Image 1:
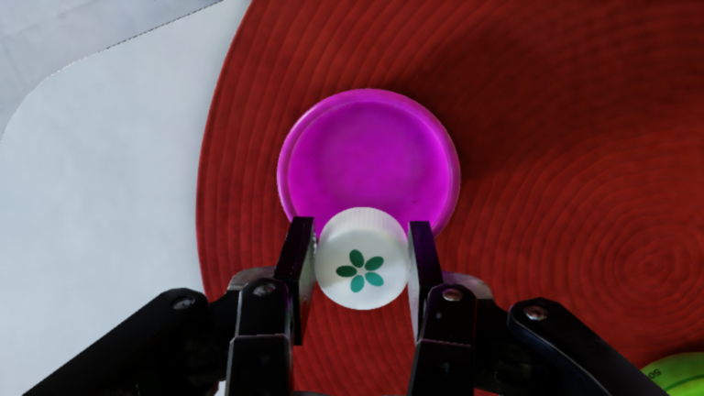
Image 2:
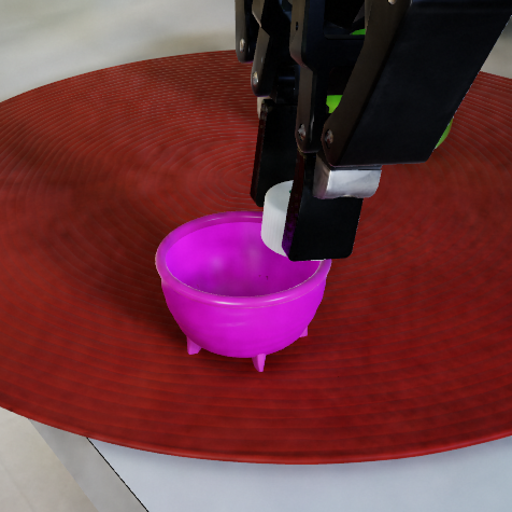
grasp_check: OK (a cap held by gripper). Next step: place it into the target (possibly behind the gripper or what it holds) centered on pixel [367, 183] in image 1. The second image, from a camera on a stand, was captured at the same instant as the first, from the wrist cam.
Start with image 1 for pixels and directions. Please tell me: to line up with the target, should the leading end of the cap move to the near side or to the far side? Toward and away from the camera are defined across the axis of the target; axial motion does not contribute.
near side

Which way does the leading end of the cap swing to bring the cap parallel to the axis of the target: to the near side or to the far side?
far side

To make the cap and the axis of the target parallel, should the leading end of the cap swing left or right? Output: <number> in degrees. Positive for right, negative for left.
0

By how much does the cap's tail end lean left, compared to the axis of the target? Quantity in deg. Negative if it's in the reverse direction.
0

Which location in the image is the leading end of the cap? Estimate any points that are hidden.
(363, 246)

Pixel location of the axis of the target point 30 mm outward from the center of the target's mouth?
(366, 215)

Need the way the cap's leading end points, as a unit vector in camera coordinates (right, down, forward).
[0.04, -0.40, 0.92]

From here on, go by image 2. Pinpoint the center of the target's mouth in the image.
(242, 251)

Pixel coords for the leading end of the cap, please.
(304, 239)

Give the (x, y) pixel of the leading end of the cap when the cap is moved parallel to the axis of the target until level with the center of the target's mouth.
(304, 243)

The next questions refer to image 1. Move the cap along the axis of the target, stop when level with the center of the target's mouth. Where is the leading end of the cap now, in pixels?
(363, 244)

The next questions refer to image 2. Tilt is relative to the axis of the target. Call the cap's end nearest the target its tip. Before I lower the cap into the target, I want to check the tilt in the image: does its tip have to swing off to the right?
Yes

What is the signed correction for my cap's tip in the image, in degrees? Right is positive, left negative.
4°
